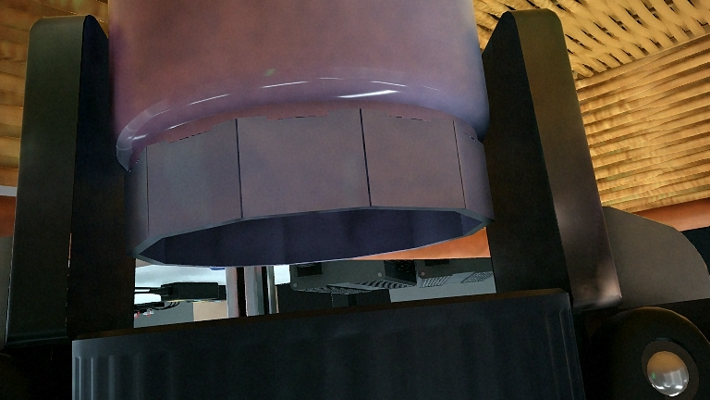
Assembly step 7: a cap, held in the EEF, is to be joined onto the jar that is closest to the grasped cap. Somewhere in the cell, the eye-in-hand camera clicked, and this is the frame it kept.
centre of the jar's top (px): [315, 245]

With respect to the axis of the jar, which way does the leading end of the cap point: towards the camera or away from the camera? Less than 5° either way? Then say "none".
none
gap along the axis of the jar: 8.8 mm

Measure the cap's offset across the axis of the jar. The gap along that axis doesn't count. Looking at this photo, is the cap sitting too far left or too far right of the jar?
It's sitting too far right.
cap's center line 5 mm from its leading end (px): [330, 357]

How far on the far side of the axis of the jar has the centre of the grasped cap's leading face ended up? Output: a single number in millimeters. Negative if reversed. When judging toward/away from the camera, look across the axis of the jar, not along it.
-7.9

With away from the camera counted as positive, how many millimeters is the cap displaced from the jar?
-7.9 mm
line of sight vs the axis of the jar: 82.1°
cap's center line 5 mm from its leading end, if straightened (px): [331, 357]
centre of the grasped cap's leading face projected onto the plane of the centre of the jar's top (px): [319, 235]
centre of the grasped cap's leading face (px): [326, 311]

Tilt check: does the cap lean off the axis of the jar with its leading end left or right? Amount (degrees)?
0.5° right
